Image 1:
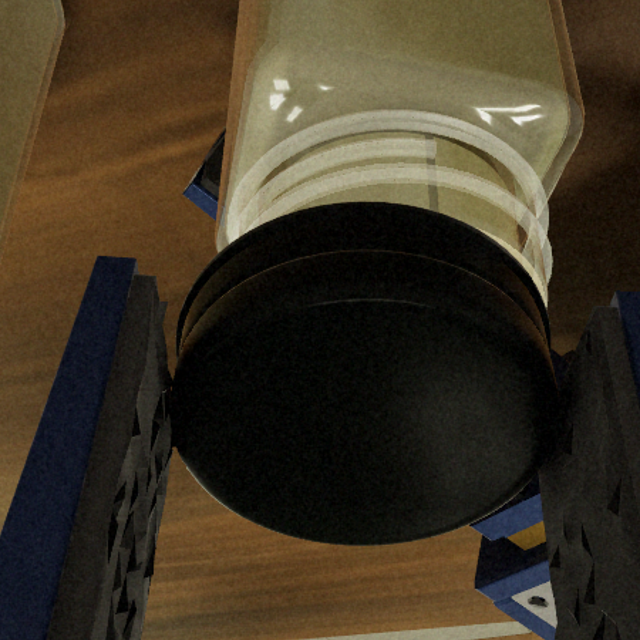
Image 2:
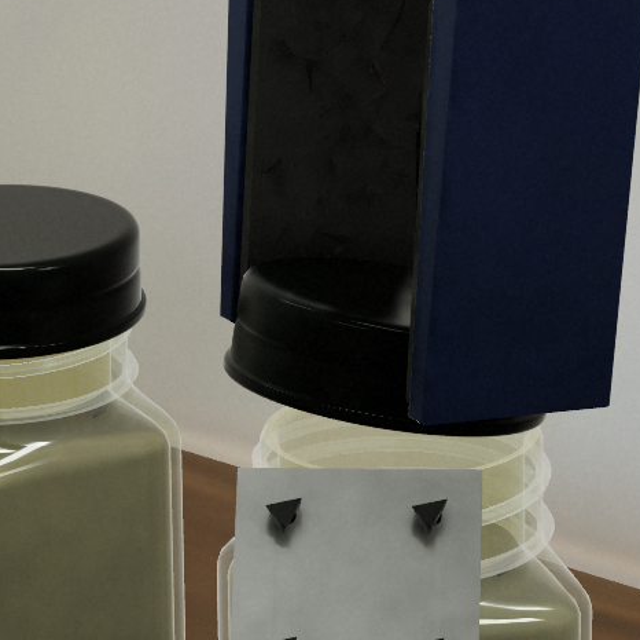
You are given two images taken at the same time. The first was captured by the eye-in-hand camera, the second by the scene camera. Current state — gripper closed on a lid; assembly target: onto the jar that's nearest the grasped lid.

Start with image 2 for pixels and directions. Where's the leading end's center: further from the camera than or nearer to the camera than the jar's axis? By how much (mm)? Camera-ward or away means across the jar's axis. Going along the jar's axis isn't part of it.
2.4 mm further
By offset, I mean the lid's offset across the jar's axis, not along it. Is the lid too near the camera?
No
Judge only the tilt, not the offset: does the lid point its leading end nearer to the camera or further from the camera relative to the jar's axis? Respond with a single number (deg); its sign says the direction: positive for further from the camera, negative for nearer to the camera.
-6
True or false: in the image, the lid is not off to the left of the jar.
False
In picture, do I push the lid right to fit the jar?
Yes
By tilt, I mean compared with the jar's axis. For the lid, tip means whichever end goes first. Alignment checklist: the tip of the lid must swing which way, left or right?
right
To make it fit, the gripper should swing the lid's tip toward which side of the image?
Right
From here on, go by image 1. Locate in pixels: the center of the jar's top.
(389, 320)
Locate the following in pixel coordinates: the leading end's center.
(362, 353)
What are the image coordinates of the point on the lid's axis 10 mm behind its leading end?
(363, 419)
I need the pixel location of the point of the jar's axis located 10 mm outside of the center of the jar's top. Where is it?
(391, 394)
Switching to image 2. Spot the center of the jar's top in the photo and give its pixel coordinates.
(401, 430)
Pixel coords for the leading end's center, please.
(384, 392)
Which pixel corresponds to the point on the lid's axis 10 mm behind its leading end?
(397, 315)
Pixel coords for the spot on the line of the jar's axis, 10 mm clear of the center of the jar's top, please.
(400, 355)
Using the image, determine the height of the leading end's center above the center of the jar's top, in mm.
4.3
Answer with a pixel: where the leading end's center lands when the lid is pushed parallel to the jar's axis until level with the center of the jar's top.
(384, 423)
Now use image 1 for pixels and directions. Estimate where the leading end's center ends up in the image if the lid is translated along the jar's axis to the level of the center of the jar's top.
(361, 323)
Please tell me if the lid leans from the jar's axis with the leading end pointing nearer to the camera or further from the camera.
Further
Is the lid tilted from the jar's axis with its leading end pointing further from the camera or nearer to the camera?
Further
